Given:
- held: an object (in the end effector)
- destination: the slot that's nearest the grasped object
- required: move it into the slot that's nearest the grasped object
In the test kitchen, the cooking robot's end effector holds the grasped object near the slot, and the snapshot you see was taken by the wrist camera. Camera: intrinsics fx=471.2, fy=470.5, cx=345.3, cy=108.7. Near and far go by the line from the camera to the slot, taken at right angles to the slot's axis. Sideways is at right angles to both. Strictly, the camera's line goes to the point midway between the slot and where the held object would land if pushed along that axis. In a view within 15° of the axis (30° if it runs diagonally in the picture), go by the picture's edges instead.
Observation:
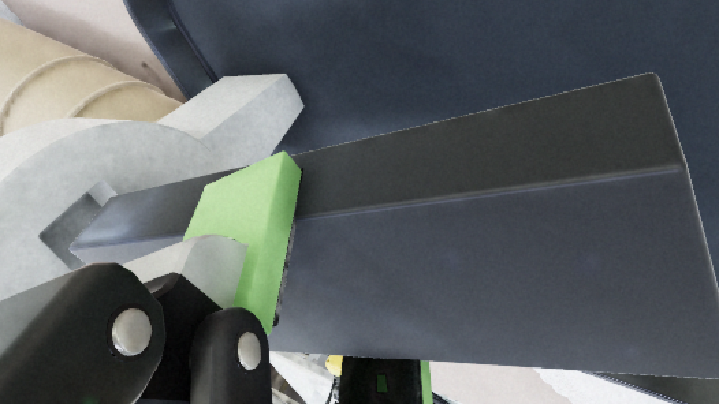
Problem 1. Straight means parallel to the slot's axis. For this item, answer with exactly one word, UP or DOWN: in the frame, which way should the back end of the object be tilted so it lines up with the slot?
DOWN
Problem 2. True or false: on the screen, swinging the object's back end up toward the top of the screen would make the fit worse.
True
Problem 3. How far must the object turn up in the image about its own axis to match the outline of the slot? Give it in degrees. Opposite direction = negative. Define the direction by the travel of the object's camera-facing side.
3.4
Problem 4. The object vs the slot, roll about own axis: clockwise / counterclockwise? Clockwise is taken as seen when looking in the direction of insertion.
Counterclockwise
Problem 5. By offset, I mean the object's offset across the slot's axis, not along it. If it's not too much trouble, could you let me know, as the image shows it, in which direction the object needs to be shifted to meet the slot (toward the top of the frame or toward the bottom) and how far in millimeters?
Toward the bottom of the frame, 1.0 mm
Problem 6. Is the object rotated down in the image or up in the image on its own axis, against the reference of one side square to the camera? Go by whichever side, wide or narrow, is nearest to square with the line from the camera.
Up
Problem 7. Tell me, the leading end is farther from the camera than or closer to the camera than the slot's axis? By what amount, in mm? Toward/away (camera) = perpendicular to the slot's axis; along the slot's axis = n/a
2.5 mm farther
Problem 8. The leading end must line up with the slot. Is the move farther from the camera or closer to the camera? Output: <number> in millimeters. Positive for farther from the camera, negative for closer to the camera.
-2.5
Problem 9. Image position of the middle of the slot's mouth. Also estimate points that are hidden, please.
[130, 266]
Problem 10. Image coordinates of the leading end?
[154, 274]
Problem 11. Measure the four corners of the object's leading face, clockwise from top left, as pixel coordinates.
[110, 195], [222, 293], [195, 347], [65, 249]
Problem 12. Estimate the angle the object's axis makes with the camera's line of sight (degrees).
33.8
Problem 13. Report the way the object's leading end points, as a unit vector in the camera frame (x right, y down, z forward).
[-0.82, 0.23, 0.53]
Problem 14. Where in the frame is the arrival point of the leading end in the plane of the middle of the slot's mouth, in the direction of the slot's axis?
[138, 266]
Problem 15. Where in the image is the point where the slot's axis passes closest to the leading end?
[146, 274]
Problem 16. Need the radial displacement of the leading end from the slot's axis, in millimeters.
2.7
